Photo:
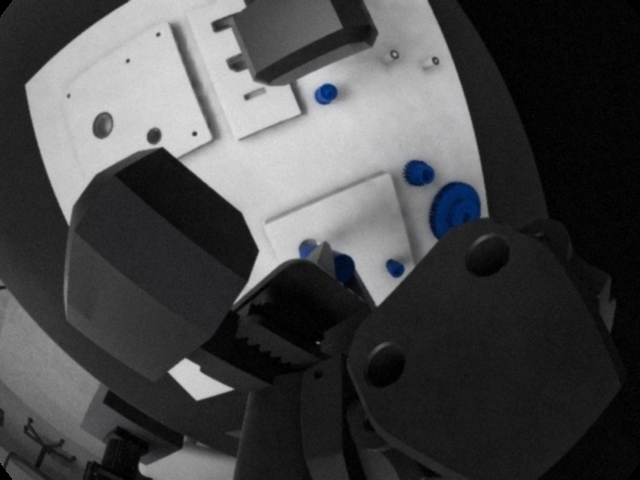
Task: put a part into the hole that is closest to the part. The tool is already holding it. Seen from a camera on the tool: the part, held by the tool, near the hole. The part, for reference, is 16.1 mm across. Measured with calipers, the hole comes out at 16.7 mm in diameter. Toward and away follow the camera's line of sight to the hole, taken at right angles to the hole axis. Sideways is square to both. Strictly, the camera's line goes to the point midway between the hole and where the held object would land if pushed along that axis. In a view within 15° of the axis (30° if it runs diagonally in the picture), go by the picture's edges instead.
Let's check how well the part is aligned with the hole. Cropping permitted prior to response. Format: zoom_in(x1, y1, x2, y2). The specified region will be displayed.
zoom_in(270, 220, 380, 330)
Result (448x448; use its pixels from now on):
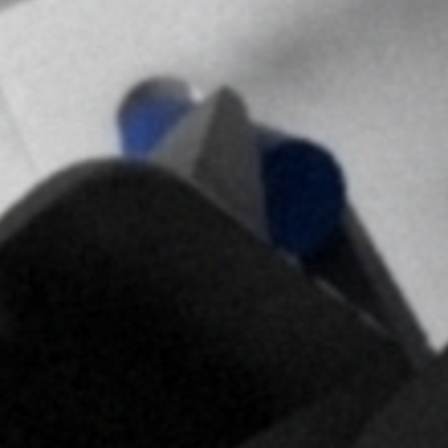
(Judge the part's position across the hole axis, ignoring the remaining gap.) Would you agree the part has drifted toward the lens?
Yes
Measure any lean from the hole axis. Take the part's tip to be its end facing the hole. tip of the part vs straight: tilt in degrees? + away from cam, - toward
+5.1°
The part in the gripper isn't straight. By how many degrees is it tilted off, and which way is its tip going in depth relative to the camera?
5.1°, tip away from the camera
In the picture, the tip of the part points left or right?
left
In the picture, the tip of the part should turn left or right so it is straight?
right
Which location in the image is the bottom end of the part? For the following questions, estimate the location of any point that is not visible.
x=164, y=139
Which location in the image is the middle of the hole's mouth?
x=162, y=119
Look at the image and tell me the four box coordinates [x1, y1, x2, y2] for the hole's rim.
[118, 76, 205, 160]
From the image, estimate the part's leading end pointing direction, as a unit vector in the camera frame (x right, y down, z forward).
[-0.38, -0.12, 0.92]
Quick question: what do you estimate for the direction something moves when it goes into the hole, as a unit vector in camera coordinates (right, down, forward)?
[-0.22, -0.31, 0.93]
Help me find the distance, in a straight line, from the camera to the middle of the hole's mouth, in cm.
20.6 cm
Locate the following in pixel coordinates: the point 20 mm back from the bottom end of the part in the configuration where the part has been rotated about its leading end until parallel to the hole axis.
x=187, y=185
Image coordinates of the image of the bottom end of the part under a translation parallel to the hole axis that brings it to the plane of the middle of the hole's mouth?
x=146, y=104
